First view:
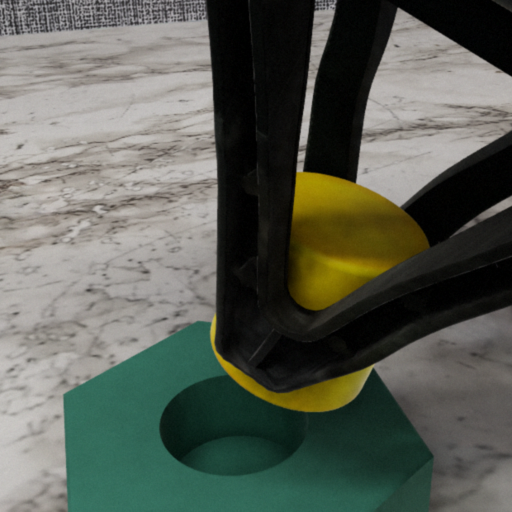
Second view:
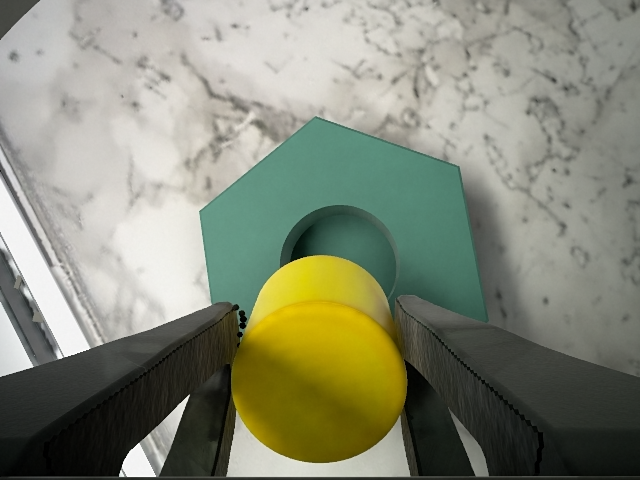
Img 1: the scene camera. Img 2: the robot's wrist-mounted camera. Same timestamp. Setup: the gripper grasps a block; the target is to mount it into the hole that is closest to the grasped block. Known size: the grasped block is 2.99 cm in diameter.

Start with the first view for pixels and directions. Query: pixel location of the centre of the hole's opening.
(233, 420)
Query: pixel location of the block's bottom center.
(286, 353)
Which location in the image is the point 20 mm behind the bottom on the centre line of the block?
(322, 269)
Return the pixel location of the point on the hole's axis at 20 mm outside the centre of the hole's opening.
(228, 342)
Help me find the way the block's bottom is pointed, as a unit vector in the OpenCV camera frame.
[-0.26, 0.80, 0.53]
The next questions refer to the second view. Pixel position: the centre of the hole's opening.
(339, 264)
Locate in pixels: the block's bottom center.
(322, 319)
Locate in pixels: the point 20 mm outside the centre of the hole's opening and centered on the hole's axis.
(334, 258)
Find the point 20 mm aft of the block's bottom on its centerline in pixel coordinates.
(320, 359)
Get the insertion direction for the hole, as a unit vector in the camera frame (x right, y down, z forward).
[0.09, 0.10, 0.99]
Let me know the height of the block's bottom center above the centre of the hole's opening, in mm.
22.7
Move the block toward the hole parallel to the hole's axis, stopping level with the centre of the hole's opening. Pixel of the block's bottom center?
(329, 316)
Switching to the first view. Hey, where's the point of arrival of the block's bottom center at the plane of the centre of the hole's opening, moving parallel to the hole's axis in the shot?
(288, 446)
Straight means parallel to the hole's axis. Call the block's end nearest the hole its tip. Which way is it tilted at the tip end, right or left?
left
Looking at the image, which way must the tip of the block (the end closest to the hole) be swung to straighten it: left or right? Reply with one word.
right
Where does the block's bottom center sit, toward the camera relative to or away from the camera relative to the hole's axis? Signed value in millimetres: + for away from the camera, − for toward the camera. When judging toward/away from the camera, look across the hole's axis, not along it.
-8.2
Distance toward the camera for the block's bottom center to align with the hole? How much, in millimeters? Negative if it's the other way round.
-8.2
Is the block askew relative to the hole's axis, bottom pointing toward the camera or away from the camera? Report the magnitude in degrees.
6° away
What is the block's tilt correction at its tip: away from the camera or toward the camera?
The tip needs 6° toward the camera.
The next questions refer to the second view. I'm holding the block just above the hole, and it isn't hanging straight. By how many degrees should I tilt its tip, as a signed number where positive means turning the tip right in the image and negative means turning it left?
3°
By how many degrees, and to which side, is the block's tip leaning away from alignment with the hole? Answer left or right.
3 degrees, left
